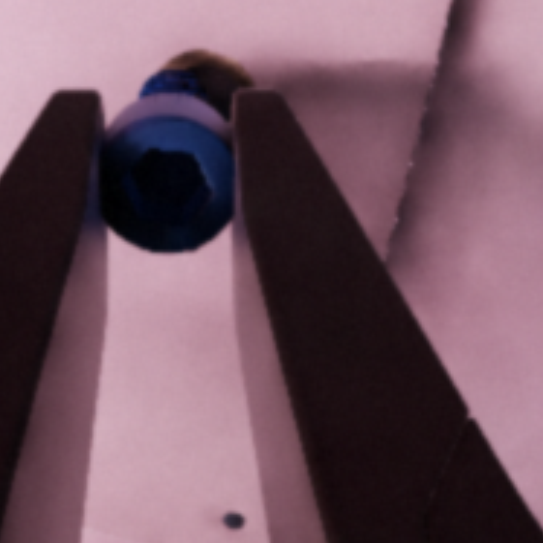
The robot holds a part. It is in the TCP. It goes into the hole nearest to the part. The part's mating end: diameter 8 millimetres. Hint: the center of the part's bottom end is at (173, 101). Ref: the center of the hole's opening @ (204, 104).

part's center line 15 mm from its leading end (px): (170, 141)
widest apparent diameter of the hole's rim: 81 px
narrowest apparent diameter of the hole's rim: 76 px
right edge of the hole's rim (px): (245, 105)
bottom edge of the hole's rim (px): (205, 143)
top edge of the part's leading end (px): (172, 67)
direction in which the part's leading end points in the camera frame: [-0.06, -0.30, 0.95]
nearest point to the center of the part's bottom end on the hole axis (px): (202, 107)
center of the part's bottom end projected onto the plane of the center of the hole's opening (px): (176, 98)
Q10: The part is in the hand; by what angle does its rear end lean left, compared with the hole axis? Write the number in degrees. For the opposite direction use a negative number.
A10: -12
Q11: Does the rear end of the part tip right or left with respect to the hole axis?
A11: right
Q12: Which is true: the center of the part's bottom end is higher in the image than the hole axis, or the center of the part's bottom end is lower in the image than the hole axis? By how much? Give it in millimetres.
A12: 0.5 mm higher
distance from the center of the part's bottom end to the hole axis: 3.4 mm
